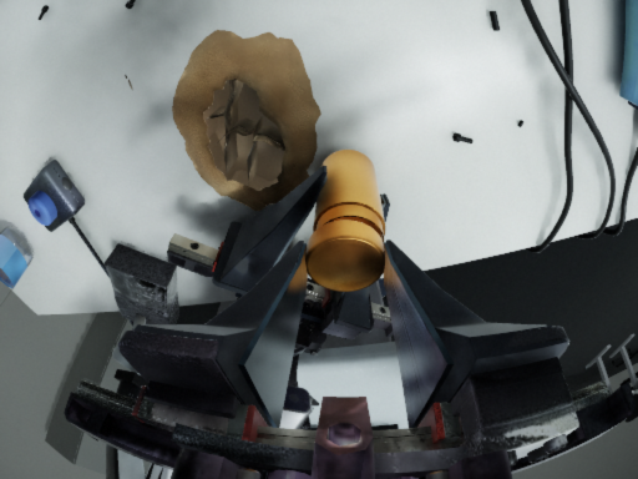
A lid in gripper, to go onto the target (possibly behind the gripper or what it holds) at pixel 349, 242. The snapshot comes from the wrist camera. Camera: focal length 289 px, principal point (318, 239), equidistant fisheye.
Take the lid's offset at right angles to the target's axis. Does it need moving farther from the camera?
No.
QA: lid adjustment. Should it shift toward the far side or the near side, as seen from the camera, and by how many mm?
Near side, 1.5 mm
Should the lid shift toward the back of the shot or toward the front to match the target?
Toward the front
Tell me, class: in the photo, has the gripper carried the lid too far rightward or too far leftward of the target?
It has carried it too far leftward.
